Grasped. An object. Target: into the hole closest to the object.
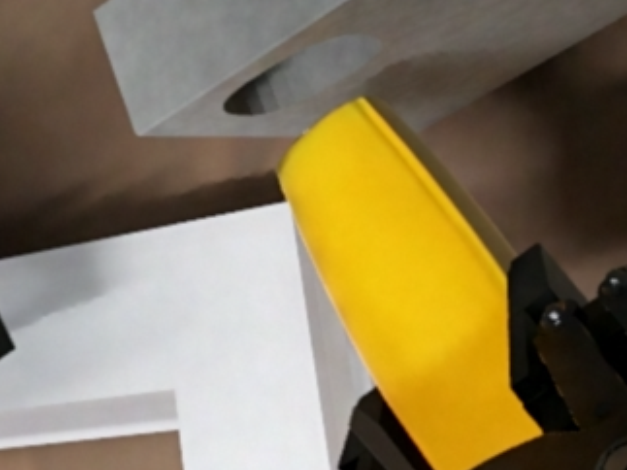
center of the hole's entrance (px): (303, 76)
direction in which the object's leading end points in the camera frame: [-0.53, -0.74, 0.41]
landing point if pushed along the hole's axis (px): (306, 84)
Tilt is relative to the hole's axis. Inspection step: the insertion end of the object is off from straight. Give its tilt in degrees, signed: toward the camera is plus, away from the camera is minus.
-9°
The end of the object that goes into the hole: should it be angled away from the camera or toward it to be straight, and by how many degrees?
Toward the camera, 9°
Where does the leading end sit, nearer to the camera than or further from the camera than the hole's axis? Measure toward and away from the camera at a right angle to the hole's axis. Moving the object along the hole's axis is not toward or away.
further
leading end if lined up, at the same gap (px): (321, 120)
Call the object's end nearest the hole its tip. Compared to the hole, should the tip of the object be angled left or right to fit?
Right.
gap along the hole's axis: 9 mm
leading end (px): (324, 126)
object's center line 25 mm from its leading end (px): (392, 232)
